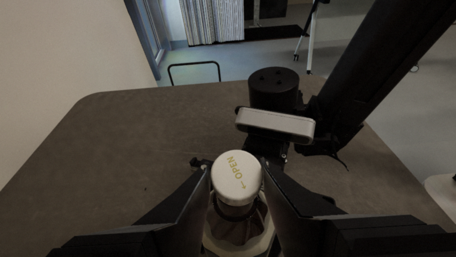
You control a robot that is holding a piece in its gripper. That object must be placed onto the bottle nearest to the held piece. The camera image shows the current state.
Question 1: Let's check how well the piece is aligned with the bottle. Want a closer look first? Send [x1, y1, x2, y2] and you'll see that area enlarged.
[180, 120, 280, 220]
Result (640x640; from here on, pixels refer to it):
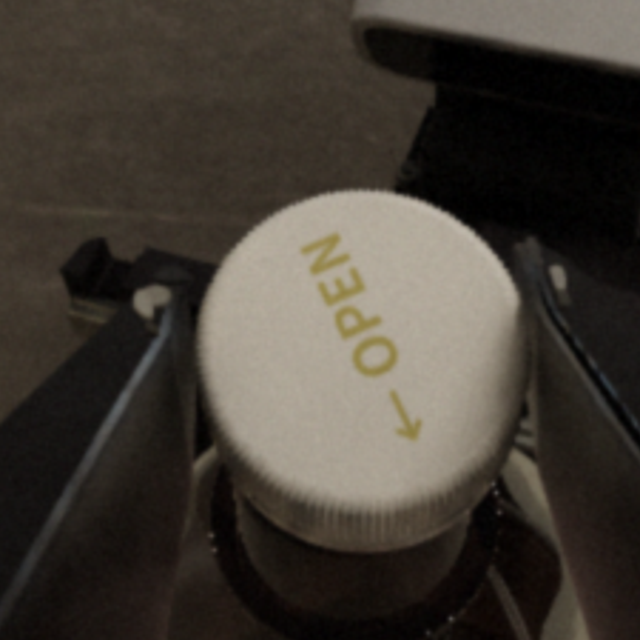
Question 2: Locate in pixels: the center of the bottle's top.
[348, 438]
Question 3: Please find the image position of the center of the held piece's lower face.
[363, 392]
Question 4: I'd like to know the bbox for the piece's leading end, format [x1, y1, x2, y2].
[210, 250, 516, 553]
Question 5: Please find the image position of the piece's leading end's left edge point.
[210, 399]
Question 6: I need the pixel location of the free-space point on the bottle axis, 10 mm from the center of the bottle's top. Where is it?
[345, 382]
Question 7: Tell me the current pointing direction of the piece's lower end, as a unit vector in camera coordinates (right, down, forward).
[0.05, 0.54, 0.84]
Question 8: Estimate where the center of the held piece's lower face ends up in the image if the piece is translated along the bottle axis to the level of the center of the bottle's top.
[364, 421]
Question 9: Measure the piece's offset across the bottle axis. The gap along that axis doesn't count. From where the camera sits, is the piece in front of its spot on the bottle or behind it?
behind
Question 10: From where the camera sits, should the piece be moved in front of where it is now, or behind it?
in front
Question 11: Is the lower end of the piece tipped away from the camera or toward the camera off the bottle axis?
away
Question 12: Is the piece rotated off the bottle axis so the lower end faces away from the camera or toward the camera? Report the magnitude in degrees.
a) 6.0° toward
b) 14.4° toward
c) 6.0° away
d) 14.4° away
d
